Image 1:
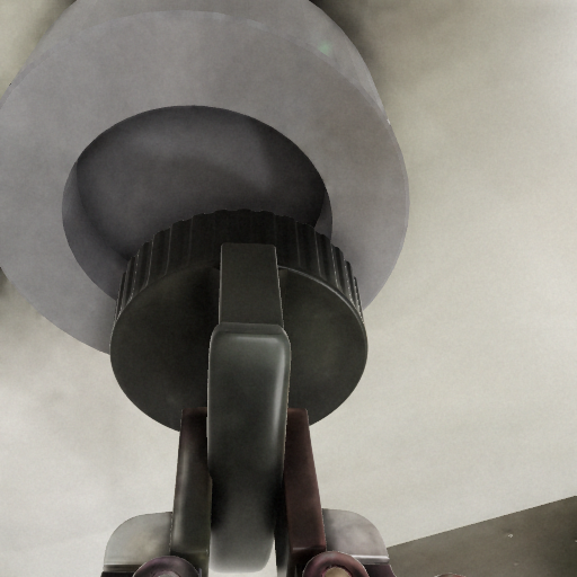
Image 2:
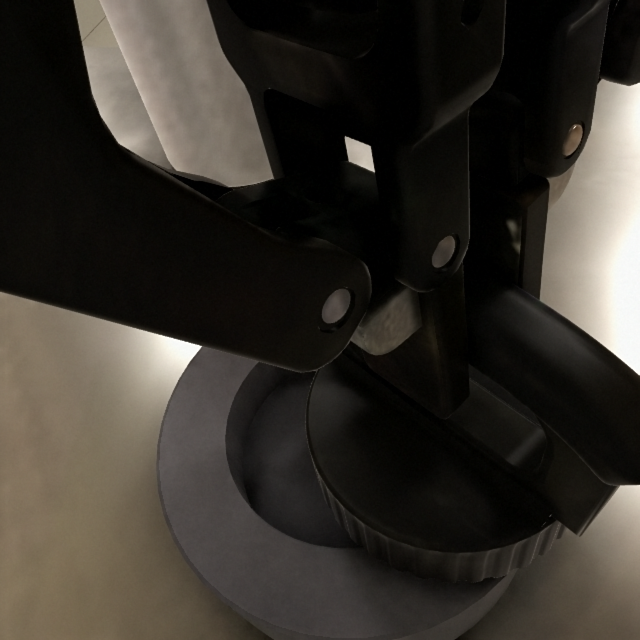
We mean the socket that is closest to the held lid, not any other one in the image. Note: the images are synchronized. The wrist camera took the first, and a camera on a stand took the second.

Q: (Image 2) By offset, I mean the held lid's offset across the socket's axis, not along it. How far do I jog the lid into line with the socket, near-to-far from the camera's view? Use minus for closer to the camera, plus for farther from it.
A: +10.7 mm

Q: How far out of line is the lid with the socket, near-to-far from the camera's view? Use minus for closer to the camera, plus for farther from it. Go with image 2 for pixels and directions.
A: -10.7 mm

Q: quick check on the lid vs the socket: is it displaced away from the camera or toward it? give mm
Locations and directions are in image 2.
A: toward the camera, 10.7 mm

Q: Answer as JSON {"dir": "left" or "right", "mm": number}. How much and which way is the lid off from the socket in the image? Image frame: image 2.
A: {"dir": "right", "mm": 26.1}
